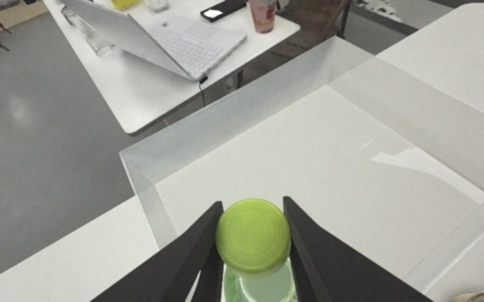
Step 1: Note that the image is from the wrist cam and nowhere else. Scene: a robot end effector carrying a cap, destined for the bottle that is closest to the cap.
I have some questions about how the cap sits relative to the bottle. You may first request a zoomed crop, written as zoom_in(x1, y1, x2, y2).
zoom_in(170, 142, 330, 302)
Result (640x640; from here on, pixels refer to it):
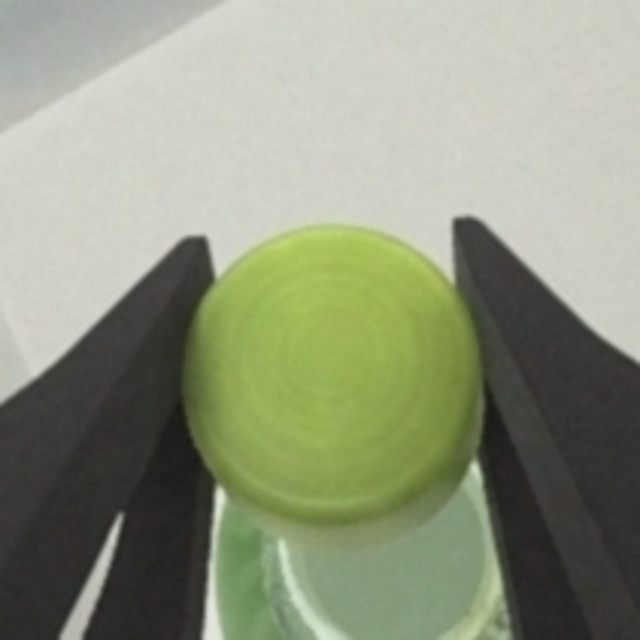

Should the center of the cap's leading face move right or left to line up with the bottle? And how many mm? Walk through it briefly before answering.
Lower end at (338, 394), bottle at (387, 526)
Gap along the axis ≈ 26.6 mm
Pushed straight on, it lands at (356, 443)
Its miss has a component of 27.1 px left
Scale that way ≈ 7.87 px/mm
Offset = 27.1 / 7.87 = 3.4 mm
=> Right, 3.4 mm

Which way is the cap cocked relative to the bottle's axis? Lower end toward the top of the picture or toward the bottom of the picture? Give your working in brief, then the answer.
Lower end at (338, 394)
10 mm back along its center line: (329, 361)
If it were straight, that would be at (329, 370)
The difference has a component of 9.5 px toward the top of the picture
At about 10.44 px/mm, that's 9.5 / 10.44 = 0.9 mm
Its tail end leans asin(0.9 / 10) = 5° that way, so its lower end points toward the bottom of the picture
=> Down

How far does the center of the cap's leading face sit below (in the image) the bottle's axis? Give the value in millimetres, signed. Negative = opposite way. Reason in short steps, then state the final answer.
Lower end at (338, 394), bottle at (387, 526)
Gap along the axis ≈ 26.6 mm
Pushed straight on, it lands at (356, 443)
Its miss has a component of 84.1 px toward the top of the picture
Scale that way ≈ 8.63 px/mm
Offset = 84.1 / 8.63 = 9.7 mm
=> -9.7
